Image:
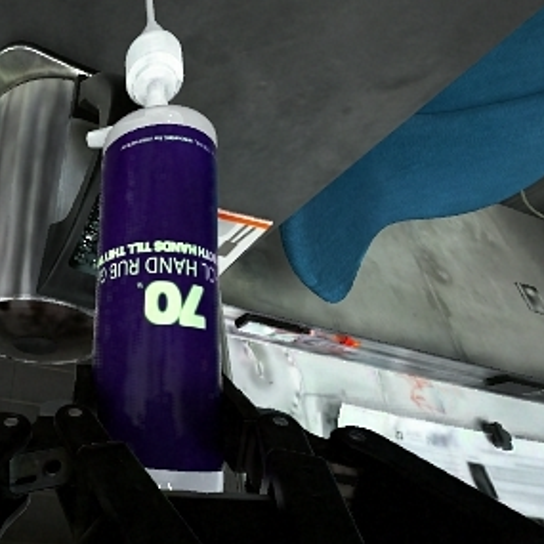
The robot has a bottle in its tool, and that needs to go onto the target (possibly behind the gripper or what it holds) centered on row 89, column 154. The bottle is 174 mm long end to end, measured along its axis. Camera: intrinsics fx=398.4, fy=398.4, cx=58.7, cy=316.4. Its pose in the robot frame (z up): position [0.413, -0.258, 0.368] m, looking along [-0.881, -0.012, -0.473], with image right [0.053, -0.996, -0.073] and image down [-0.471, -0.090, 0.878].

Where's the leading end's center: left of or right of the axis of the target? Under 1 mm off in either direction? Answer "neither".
neither
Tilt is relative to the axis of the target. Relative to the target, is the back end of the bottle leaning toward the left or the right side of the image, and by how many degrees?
Toward the left side, 4 degrees
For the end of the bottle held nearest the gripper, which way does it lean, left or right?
left
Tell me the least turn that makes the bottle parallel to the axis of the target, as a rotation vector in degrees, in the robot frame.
[-1, 15, 0]
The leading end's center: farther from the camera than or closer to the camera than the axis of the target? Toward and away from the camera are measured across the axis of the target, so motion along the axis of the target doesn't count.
Farther
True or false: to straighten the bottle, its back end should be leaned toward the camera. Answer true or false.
true
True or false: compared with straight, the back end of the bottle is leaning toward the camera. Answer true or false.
false
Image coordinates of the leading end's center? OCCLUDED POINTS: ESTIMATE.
(158, 140)
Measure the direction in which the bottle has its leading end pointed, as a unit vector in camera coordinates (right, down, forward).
[0.07, -0.97, 0.24]
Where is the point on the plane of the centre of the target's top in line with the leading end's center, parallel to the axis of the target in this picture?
(154, 92)
